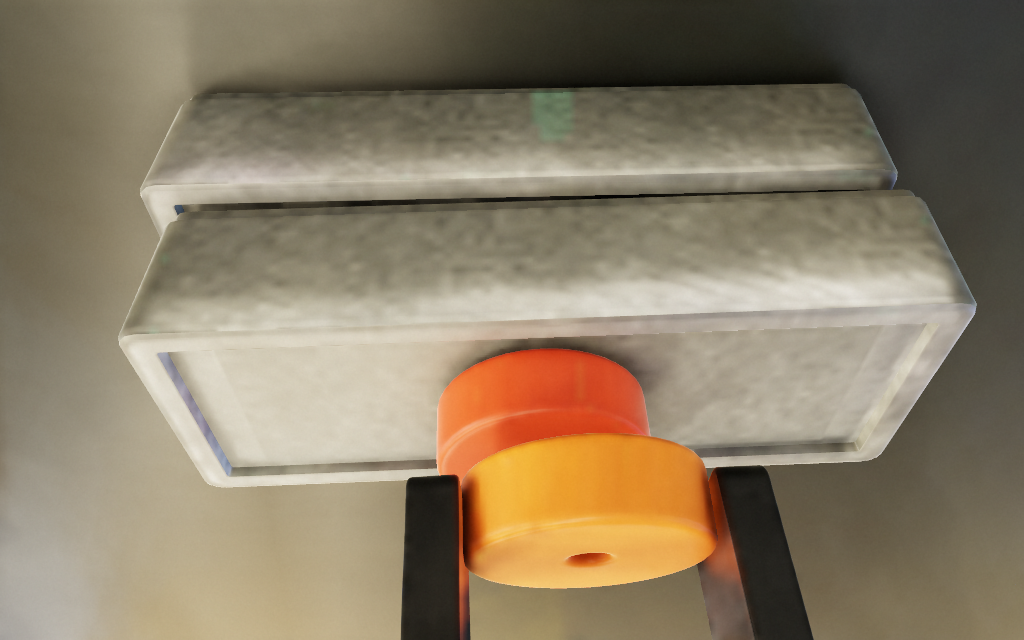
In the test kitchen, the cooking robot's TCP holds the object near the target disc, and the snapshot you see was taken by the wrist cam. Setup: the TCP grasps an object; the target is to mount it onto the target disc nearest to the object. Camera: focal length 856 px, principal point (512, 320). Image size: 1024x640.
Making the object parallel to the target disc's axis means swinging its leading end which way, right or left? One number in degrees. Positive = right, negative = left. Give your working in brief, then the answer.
Leading end at (581, 477)
10 mm back along its center line: (588, 548)
If it were straight, that would be at (588, 545)
The difference has a component of 0.4 px right
At about 7.52 px/mm, that's 0.4 / 7.52 = 0.1 mm
Its tail end leans asin(0.1 / 10) = 1° that way, so its leading end points left
Answer: +1
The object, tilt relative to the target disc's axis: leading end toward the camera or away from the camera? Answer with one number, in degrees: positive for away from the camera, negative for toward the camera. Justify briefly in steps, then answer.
If it were straight, the object would be seen about 63° from end-on
It's seen about 71° from end-on
Its tail end leans 71 - 63 = 8° away from the camera, so its leading end points toward the camera
Answer: -8
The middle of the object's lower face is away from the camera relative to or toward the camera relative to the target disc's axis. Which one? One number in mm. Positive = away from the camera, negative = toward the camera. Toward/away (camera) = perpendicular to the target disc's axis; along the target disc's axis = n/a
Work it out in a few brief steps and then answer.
Leading end at (581, 477), target disc at (544, 469)
Gap along the axis ≈ 8.0 mm
Pushed straight on, it lands at (577, 427)
Its miss has a component of 39.0 px toward the camera
Scale that way ≈ 3.25 px/mm
Offset = 39.0 / 3.25 = 12.0 mm
Answer: -12.0
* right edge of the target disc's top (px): (654, 461)
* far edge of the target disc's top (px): (550, 515)
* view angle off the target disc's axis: 62°
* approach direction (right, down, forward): [-0.03, -0.79, 0.61]
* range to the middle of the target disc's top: 13.6 cm
